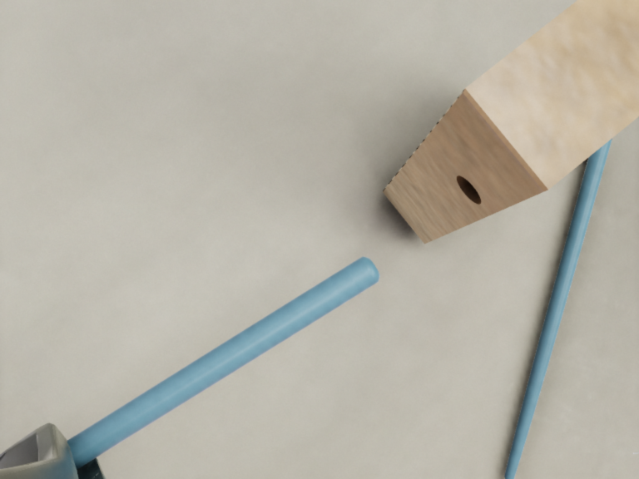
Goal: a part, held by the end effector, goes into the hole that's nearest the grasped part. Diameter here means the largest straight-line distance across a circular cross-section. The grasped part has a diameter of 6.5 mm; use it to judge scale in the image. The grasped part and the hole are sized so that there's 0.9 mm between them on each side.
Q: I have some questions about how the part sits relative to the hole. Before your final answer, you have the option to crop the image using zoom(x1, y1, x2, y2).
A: zoom(280, 50, 620, 390)
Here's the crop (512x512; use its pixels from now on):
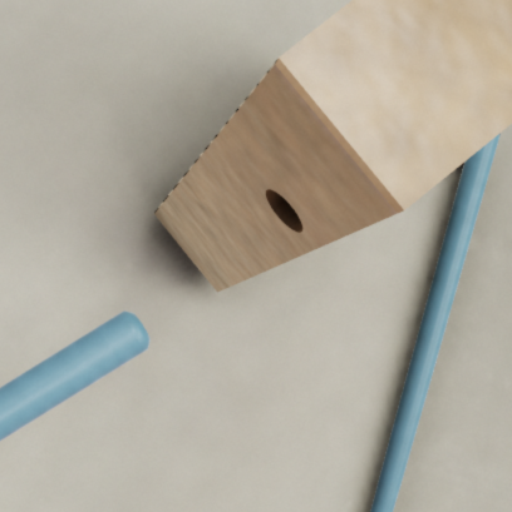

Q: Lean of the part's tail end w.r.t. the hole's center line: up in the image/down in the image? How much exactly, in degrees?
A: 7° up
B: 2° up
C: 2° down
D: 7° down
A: A

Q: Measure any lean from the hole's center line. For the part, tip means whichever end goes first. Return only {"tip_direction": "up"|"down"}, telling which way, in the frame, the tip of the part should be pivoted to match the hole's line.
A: {"tip_direction": "up"}

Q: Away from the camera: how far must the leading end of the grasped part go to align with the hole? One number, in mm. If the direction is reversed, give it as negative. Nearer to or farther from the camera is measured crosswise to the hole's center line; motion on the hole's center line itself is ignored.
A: +6.8

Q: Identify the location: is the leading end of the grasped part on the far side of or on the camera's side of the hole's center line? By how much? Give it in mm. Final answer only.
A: camera's side, 6.8 mm
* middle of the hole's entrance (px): (284, 211)
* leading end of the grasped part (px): (141, 326)
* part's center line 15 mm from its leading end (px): (52, 381)
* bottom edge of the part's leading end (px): (153, 345)
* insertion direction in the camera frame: [0.78, -0.62, 0.09]
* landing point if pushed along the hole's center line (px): (296, 202)
